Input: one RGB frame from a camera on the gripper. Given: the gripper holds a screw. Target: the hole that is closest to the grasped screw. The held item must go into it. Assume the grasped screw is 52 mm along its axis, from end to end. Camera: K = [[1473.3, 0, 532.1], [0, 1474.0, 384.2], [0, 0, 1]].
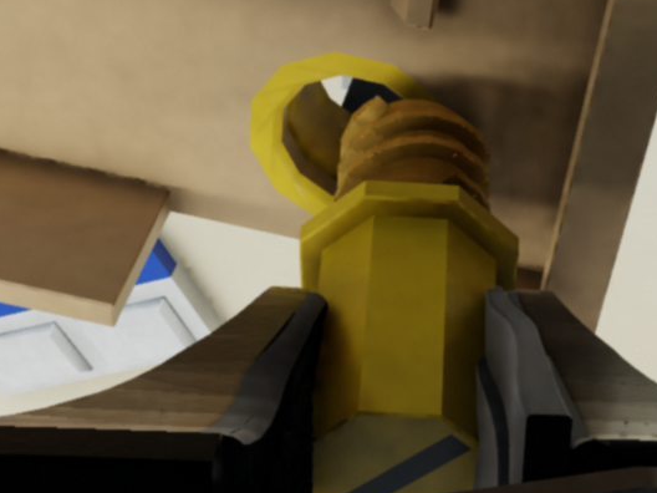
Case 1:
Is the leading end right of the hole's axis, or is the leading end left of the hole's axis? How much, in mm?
Right, 7.0 mm

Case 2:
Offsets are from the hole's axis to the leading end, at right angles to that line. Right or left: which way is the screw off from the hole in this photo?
It's off to the right.

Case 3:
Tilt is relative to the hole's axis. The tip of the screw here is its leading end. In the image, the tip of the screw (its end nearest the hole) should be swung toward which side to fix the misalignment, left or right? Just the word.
right

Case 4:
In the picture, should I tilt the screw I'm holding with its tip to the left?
No

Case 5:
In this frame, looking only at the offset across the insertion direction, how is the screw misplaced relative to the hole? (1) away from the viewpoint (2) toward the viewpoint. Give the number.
2

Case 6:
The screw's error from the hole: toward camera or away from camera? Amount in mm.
Toward camera, 6.6 mm.
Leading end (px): [415, 143]
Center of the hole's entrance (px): [355, 146]
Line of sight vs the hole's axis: 39°
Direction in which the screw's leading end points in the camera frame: [-0.02, -0.74, 0.67]
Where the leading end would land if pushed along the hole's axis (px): [421, 126]
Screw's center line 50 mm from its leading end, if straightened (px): [320, 444]
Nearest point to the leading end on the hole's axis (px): [348, 163]
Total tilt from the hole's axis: 9°
